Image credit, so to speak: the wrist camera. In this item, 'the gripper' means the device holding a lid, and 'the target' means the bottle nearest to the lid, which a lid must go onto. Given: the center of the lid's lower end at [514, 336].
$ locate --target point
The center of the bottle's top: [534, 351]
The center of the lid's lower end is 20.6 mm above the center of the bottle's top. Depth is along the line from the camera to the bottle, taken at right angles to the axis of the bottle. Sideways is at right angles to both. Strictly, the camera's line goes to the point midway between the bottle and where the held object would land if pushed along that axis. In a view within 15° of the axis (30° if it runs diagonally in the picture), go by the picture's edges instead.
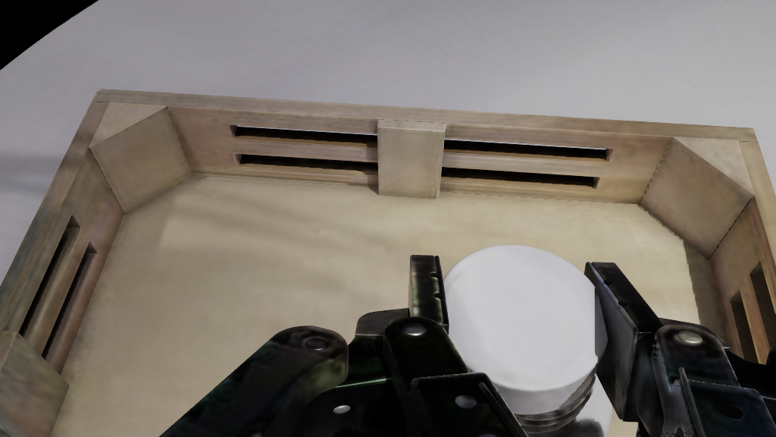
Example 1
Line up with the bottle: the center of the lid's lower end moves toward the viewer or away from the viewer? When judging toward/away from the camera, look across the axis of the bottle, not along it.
away
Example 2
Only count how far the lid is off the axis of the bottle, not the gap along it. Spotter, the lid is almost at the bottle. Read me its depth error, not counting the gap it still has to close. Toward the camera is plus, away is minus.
+9.2 mm
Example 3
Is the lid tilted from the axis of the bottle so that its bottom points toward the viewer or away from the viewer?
toward
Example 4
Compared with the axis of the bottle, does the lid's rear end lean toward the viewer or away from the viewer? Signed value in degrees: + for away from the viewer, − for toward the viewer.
4.9
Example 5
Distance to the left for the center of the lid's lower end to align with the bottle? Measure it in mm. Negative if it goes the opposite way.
-5.8
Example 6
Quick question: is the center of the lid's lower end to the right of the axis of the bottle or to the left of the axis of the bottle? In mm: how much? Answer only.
left, 5.8 mm
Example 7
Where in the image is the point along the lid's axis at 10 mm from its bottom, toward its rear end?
[521, 314]
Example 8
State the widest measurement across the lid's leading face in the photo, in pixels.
171 px
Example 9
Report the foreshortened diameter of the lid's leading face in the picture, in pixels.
140 px
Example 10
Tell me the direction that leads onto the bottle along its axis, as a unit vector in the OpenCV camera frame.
[0.00, 0.59, 0.81]
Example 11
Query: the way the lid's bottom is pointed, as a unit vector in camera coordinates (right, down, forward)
[-0.02, 0.66, 0.75]
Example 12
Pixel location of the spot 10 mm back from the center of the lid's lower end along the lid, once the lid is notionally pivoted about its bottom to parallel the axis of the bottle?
[520, 317]
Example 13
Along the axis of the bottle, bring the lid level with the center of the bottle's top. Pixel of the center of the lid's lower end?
[502, 371]
